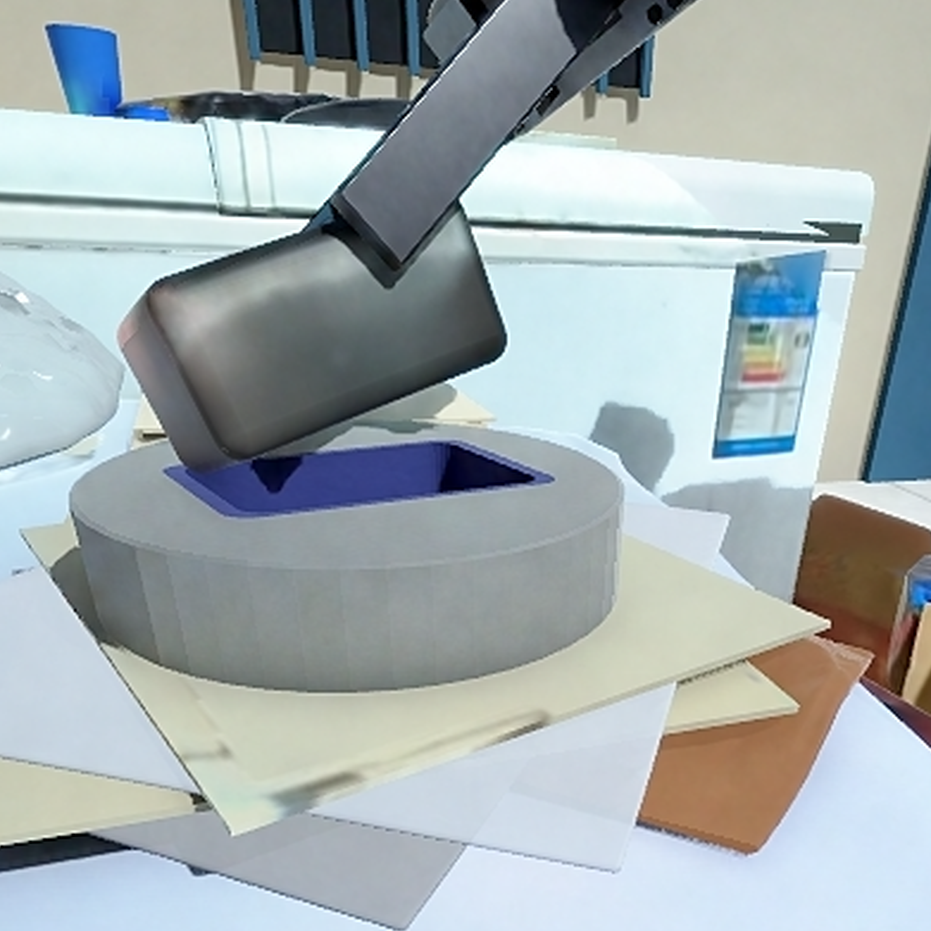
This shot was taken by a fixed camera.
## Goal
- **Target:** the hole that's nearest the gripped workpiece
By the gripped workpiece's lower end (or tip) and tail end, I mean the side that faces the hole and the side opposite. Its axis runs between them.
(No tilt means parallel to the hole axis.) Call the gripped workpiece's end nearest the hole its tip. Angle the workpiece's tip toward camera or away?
away
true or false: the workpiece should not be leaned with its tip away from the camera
false
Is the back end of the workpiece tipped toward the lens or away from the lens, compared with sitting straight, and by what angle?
Away from the lens, 10°
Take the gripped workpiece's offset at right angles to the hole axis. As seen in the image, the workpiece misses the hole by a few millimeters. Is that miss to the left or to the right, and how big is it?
To the left, 2.0 mm
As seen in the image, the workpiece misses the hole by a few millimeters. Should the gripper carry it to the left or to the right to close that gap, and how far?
To the right, 2.0 mm
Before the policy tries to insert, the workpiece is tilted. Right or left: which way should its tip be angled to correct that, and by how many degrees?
Left, 20 degrees
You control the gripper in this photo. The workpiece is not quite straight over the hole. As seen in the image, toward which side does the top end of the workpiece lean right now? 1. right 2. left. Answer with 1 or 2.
2
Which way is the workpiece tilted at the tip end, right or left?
Right
